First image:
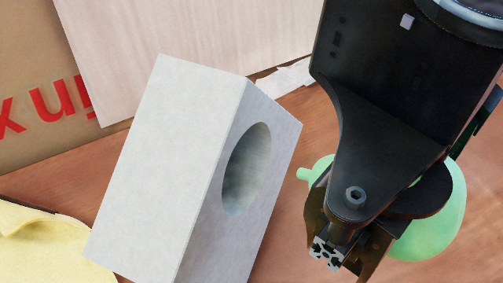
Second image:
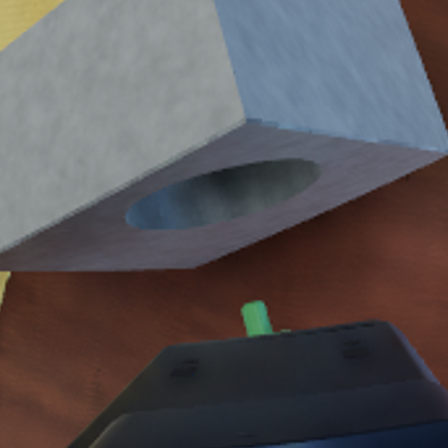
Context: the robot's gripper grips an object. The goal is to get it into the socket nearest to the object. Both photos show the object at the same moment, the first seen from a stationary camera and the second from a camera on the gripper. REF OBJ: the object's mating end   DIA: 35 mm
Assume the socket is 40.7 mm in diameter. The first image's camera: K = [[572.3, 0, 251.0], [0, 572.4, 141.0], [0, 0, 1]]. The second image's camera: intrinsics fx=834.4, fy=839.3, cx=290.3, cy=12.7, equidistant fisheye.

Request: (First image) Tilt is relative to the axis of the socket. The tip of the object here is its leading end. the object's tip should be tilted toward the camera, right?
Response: yes

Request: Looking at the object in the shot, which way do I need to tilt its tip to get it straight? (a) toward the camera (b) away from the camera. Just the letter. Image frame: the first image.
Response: a

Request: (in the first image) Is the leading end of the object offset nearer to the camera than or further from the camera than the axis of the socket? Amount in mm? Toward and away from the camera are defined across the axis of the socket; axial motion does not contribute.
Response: nearer, 6.7 mm

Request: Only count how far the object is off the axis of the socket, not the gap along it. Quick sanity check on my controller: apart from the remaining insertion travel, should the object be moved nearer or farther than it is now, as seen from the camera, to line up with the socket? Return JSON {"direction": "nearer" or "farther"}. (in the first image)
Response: {"direction": "farther"}

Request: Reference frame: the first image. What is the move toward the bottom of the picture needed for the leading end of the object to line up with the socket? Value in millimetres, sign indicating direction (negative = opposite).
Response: 5.5

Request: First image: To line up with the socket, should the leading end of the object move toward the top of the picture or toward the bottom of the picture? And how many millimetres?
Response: down, 5.5 mm

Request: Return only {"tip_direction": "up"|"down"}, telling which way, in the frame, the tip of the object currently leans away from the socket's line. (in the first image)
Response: {"tip_direction": "down"}
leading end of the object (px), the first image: [298, 172]
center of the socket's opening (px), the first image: [248, 169]
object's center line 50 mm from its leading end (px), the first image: [429, 207]
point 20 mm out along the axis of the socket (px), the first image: [292, 185]
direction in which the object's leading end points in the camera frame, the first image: [-0.85, -0.21, 0.48]
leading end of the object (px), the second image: [251, 303]
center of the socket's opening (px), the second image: [224, 197]
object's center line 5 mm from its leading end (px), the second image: [258, 329]
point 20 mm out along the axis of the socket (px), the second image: [250, 294]
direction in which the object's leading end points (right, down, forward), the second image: [-0.27, -0.81, 0.52]
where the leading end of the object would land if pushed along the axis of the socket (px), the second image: [220, 187]
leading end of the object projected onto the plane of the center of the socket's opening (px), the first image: [246, 154]
